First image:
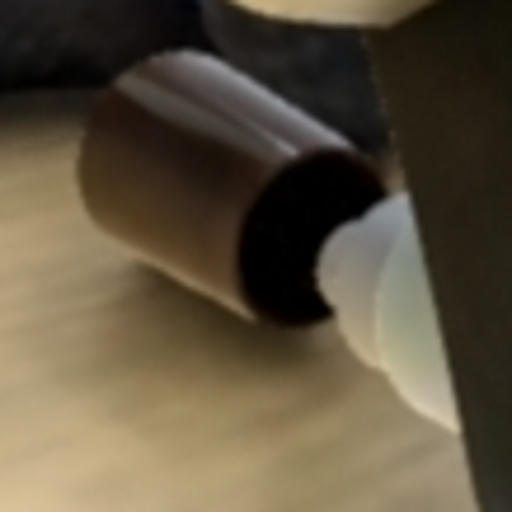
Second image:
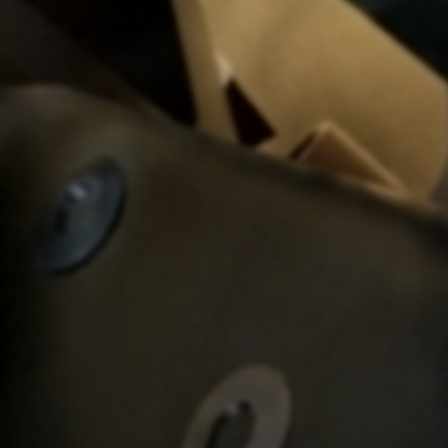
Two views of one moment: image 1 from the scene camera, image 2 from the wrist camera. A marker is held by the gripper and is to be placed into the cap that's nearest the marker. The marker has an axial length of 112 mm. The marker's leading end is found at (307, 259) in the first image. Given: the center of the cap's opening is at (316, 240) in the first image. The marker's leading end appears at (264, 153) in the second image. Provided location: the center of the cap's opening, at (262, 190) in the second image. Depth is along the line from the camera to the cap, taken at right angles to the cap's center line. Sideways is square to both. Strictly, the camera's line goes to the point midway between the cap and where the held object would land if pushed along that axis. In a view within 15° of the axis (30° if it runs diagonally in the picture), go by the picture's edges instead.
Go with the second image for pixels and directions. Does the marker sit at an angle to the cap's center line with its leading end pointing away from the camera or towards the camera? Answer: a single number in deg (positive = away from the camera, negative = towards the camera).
+13
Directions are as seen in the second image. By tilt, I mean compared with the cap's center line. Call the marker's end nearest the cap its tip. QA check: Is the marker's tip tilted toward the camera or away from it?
The tip is tilted 13° away from the camera.
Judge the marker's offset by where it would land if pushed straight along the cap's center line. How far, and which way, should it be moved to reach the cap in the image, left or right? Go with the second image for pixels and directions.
2 mm left
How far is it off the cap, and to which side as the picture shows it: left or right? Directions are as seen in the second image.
2 mm to the right
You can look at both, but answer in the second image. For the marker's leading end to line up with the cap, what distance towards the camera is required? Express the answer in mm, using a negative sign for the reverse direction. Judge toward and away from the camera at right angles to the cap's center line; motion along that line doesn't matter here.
0
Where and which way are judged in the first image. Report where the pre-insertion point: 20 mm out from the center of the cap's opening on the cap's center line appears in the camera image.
(489, 340)
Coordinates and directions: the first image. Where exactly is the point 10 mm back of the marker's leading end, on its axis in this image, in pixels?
(380, 281)
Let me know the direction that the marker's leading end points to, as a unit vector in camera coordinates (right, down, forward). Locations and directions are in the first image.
[-0.49, -0.03, 0.87]
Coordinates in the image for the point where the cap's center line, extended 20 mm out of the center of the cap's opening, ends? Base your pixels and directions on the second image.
(82, 0)
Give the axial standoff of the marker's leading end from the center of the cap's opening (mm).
2 mm
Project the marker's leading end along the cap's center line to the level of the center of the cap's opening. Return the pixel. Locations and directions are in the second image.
(281, 171)
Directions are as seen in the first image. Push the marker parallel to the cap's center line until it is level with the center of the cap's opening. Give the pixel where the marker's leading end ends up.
(293, 251)
